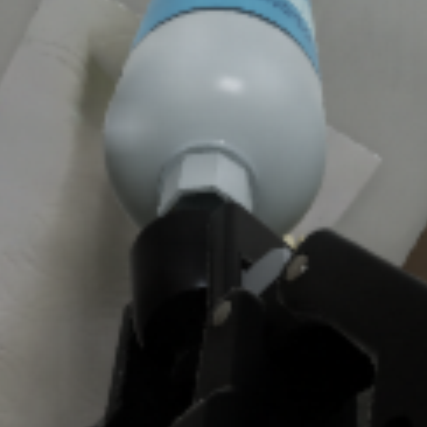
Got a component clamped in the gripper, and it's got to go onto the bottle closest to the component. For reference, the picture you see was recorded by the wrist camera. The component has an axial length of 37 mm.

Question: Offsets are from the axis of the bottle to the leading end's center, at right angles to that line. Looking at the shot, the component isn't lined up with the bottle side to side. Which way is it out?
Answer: Left
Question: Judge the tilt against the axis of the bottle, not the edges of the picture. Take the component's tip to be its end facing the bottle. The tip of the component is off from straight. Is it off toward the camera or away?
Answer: toward
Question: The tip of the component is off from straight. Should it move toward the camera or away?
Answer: away
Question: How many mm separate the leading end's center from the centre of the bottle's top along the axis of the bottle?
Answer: 8.7 mm
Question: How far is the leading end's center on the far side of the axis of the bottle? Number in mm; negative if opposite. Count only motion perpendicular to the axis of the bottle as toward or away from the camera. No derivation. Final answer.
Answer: 2.0
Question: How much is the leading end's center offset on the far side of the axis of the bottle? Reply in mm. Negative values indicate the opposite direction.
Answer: 2.0
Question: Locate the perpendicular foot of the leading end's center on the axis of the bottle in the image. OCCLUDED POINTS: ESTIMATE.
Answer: (200,248)
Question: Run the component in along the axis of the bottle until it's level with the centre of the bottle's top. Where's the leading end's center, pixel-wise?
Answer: (191,232)
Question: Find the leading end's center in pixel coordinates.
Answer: (187,254)
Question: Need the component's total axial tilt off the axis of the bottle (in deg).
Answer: 15°
